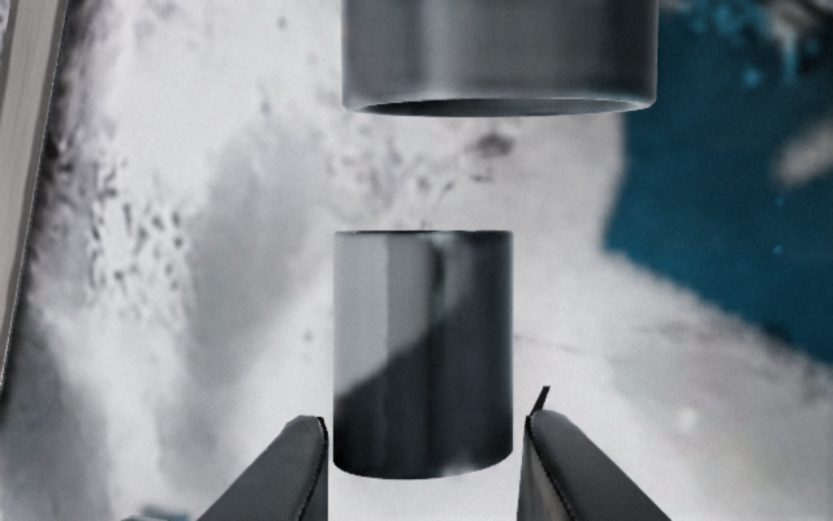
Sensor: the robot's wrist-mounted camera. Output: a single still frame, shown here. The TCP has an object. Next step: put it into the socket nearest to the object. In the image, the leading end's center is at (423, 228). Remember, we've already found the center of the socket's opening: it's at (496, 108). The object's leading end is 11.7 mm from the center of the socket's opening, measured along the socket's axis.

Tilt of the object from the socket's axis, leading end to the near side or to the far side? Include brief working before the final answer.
If it were straight, the object would be seen about 94° from end-on
It's seen about 88° from end-on
Its back end leans 94 - 88 = 6° to the near side, so its leading end points to the far side
Final answer: far side
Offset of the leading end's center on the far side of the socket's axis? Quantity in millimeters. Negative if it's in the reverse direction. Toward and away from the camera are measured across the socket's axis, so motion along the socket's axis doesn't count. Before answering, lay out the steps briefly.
Leading end at (423, 228), socket at (496, 108)
Gap along the axis ≈ 11.7 mm
Pushed straight in, it lands at (422, 116)
Its miss has a component of 7.4 px to the far side
Scale that way ≈ 0.61 px/mm
Offset = 7.4 / 0.61 = 12.1 mm
Final answer: 12.1
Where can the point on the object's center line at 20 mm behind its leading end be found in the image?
(422, 416)
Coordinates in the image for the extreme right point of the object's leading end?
(513, 228)
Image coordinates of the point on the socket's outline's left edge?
(361, 109)
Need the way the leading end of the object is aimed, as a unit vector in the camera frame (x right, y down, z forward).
[0.00, -1.00, -0.01]
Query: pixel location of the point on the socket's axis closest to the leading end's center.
(495, 237)
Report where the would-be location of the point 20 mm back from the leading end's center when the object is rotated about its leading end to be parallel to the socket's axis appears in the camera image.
(423, 412)
